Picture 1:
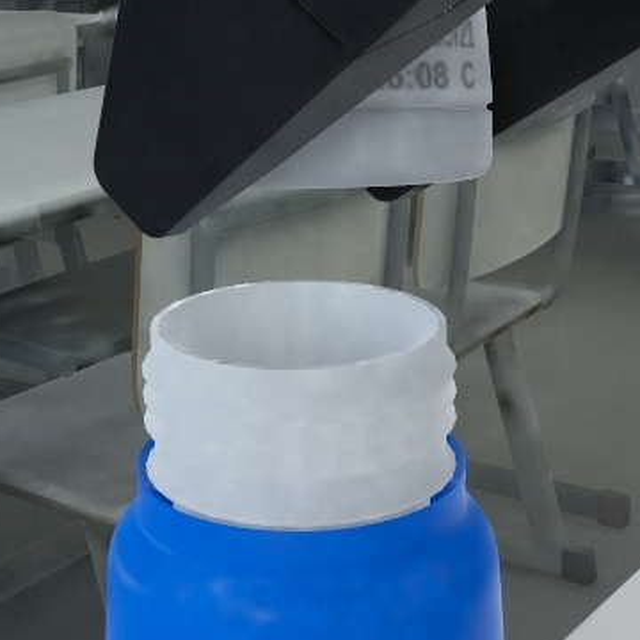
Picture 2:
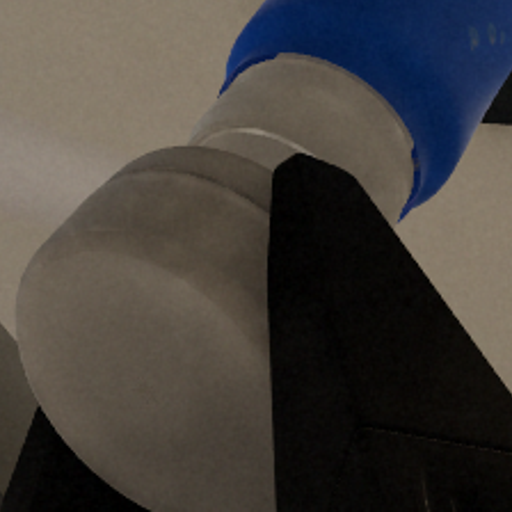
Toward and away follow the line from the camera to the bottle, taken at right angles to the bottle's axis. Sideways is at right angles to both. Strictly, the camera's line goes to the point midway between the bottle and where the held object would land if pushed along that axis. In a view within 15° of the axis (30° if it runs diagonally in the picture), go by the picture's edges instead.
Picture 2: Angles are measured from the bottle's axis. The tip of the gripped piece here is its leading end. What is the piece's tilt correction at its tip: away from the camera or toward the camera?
The tip needs 9.1° toward the camera.

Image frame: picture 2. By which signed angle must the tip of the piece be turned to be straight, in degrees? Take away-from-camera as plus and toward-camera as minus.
-9.1°

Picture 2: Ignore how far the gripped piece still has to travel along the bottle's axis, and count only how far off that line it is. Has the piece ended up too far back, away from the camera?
No

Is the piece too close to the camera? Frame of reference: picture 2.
Yes.
